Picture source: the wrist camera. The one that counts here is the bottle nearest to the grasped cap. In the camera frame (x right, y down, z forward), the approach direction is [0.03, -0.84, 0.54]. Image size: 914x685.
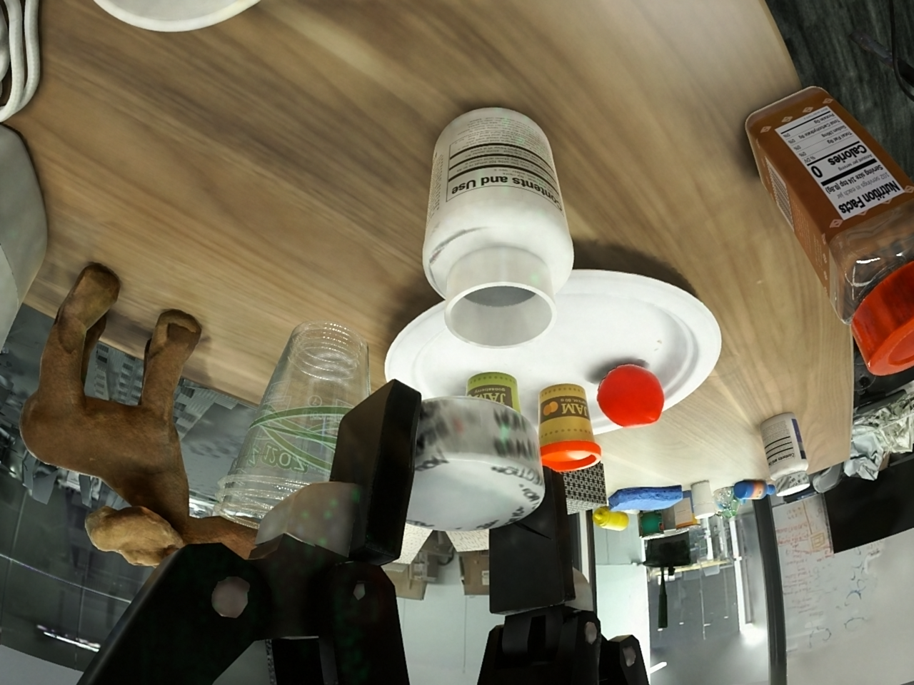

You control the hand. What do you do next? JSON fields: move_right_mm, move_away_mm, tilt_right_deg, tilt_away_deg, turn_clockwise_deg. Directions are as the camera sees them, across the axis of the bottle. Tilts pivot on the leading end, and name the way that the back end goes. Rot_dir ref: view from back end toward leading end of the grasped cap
{"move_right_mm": 11.1, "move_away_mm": -3.2, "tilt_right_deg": -1, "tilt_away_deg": 13, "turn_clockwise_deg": 0}
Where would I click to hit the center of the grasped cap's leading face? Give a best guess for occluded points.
[458, 441]
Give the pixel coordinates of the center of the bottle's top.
[500, 319]
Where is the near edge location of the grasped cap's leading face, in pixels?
[453, 391]
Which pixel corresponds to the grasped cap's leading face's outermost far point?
[461, 479]
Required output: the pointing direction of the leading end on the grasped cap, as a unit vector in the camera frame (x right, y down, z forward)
[0.01, -0.70, 0.72]
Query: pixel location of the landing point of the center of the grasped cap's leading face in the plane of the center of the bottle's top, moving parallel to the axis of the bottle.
[460, 326]
